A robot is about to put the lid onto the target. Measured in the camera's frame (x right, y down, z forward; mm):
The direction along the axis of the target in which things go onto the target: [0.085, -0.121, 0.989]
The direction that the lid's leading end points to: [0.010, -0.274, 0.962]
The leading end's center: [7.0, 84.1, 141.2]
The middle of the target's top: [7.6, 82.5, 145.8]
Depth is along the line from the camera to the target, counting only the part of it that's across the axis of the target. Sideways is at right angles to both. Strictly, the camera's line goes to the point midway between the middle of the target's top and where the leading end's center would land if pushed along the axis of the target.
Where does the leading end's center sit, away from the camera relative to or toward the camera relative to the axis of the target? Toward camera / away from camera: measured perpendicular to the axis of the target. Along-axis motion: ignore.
away
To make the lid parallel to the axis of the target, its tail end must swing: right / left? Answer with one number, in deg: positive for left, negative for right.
5
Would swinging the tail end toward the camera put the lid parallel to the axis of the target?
yes
